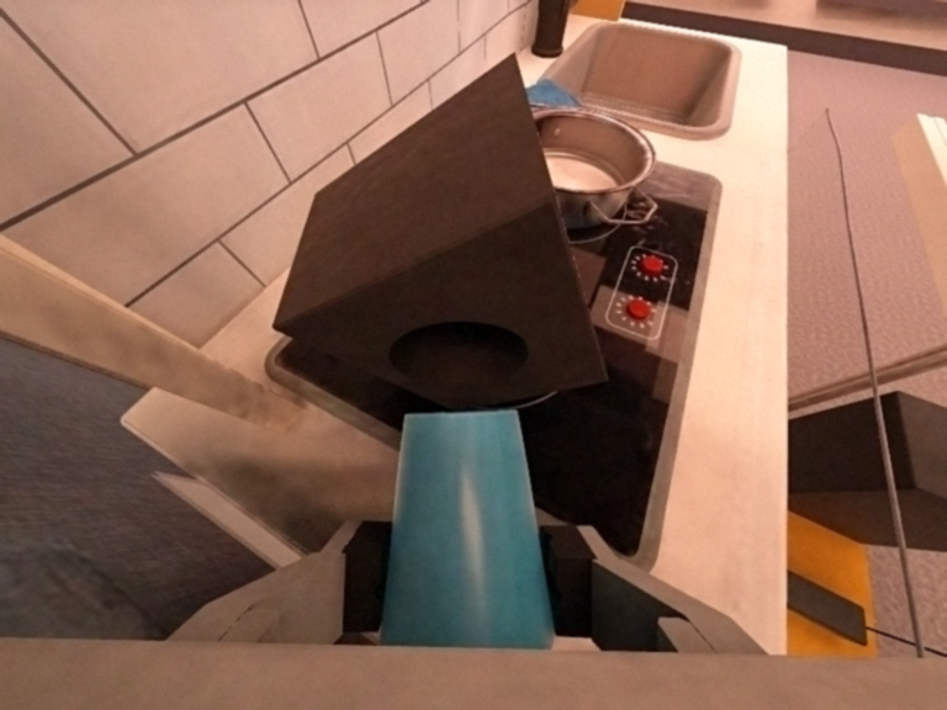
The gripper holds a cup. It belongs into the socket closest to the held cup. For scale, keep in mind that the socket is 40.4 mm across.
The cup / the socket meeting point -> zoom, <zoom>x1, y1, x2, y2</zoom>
<zoom>220, 170, 760, 710</zoom>
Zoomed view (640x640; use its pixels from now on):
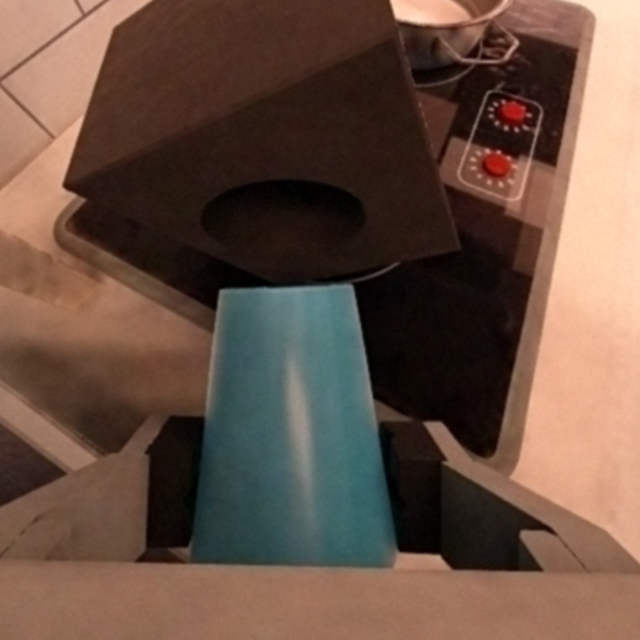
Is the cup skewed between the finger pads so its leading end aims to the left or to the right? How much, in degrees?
left, 4°
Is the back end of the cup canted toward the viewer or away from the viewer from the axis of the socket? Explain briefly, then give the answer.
If it were straight, the cup would be seen about 74° from end-on
It's seen about 90° from end-on
Its back end leans 90 - 74 = 16° away from the viewer, so its leading end points toward the viewer
=> away
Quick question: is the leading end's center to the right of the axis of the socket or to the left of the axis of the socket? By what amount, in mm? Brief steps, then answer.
Leading end at (286, 286), socket at (284, 225)
Gap along the axis ≈ 14.3 mm
Pushed straight in, it lands at (285, 233)
Its miss has a component of 0.4 px to the right
Scale that way ≈ 3.92 px/mm
Offset = 0.4 / 3.92 = 0.1 mm
=> right, 0.1 mm
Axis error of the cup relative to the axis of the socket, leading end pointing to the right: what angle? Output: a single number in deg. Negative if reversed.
0
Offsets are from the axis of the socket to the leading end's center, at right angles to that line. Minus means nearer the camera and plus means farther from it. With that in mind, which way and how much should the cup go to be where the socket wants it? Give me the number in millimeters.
-4.6 mm
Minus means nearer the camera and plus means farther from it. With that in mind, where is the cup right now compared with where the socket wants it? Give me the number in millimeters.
+4.6 mm
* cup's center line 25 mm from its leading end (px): (290, 398)
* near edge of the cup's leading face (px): (286, 287)
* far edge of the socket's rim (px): (285, 255)
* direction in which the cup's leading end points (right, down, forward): [-0.04, -0.98, 0.19]
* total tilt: 17°
